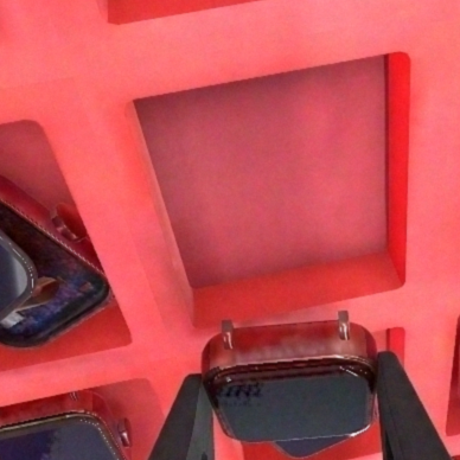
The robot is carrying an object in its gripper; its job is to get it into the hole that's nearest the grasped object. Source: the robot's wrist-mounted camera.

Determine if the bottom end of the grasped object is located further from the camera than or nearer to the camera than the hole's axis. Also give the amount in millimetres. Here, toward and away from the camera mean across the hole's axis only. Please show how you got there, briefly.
Leading end at [291, 358], hole at [287, 211]
Gap along the axis ≈ 23.7 mm
Pushed straight in, it lands at [274, 283]
Its miss has a component of 66.4 px further from the camera
Scale that way ≈ 3.14 px/mm
Offset = 66.4 / 3.14 = 21.1 mm
=> Further, 21.1 mm

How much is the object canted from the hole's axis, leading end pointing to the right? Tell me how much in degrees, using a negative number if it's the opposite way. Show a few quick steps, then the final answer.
Leading end at [291, 358]
10 mm back along its center line: [294, 399]
If it were straight, that would be at [300, 393]
The difference has a component of 7.3 px to the left
At about 4.64 px/mm, that's 7.3 / 4.64 = 1.6 mm
Its tail end leans asin(1.6 / 10) = 9° that way, so its leading end points to the right
=> 9

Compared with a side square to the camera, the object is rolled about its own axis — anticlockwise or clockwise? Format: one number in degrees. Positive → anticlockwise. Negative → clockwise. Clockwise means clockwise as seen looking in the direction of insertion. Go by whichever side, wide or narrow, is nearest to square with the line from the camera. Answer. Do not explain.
2

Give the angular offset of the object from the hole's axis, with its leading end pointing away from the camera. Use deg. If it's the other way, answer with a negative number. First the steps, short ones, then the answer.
If it were straight, the object would be seen about 52° from end-on
It's seen about 64° from end-on
Its tail end leans 64 - 52 = 12° further from the camera, so its leading end points nearer to the camera
=> -12
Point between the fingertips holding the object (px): [291, 376]
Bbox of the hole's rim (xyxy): [118, 49, 412, 333]
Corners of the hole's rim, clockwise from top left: [118, 102], [412, 49], [406, 289], [193, 333]
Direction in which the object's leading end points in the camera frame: [-0.08, -0.88, 0.46]
